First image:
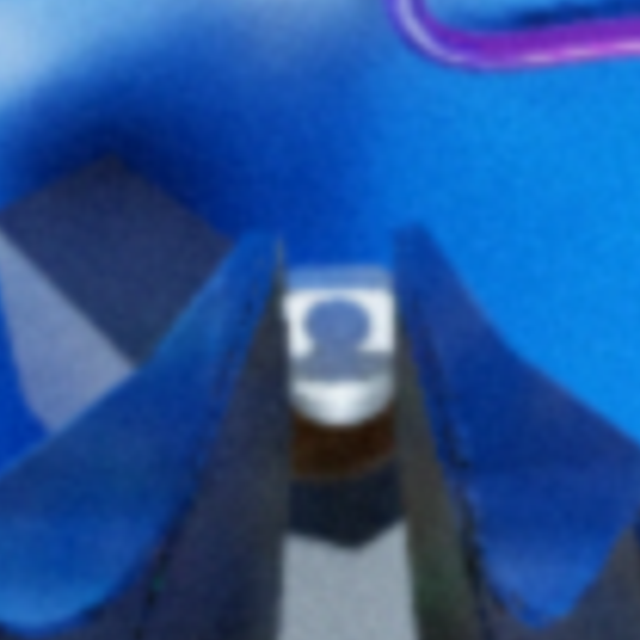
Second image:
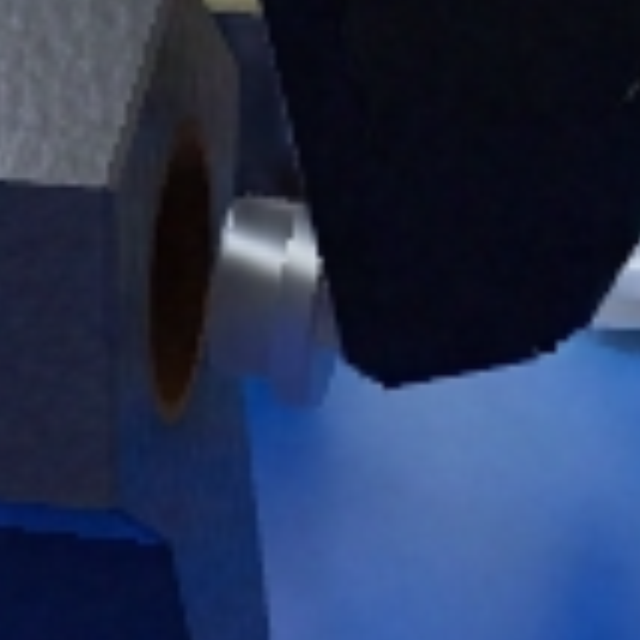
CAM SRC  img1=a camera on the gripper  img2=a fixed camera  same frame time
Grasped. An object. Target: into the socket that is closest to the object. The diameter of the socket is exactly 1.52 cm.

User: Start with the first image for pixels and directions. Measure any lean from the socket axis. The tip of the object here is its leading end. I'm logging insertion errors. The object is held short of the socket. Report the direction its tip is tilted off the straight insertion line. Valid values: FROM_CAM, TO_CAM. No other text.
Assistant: TO_CAM

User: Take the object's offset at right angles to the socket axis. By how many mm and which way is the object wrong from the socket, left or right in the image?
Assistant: 1.7 mm right
